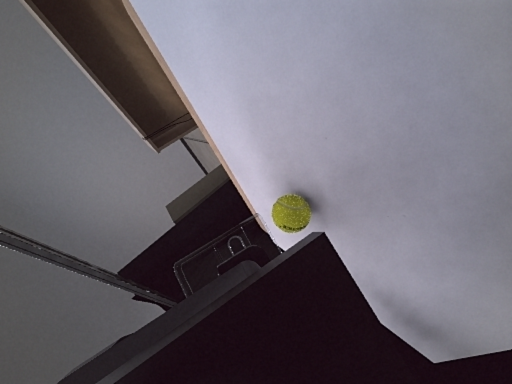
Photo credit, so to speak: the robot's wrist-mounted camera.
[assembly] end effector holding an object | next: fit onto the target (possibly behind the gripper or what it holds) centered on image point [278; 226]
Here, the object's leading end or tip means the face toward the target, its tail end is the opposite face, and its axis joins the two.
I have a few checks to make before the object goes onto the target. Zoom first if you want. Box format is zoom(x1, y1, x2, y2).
zoom(210, 180, 370, 340)
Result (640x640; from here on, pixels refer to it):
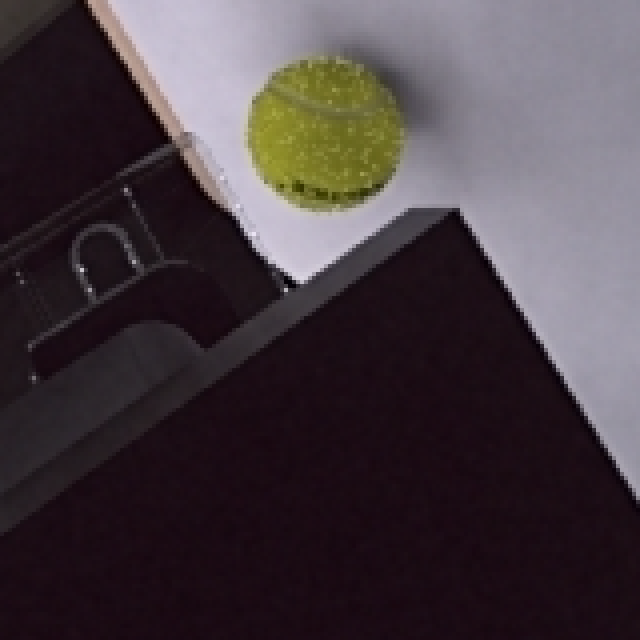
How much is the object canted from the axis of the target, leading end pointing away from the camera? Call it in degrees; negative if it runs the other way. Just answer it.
0.3
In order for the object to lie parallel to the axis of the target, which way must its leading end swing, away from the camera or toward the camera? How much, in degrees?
Toward, 0.3°
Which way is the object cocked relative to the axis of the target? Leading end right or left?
Right
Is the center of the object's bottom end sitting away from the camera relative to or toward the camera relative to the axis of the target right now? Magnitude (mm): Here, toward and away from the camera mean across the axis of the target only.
Hard to tell from this view: probably between 9.0 mm toward and 16.0 mm away. I'd look again from closer, or from another side.
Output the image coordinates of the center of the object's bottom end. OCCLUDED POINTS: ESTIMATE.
(198, 271)
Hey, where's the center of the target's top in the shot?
(275, 186)
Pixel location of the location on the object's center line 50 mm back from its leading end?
(83, 346)
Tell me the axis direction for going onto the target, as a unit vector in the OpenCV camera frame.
[0.69, -0.64, 0.33]
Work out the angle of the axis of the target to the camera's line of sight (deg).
73.9°
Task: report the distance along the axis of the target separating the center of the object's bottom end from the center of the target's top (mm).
47.4 mm
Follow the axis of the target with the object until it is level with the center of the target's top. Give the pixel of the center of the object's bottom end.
(276, 184)
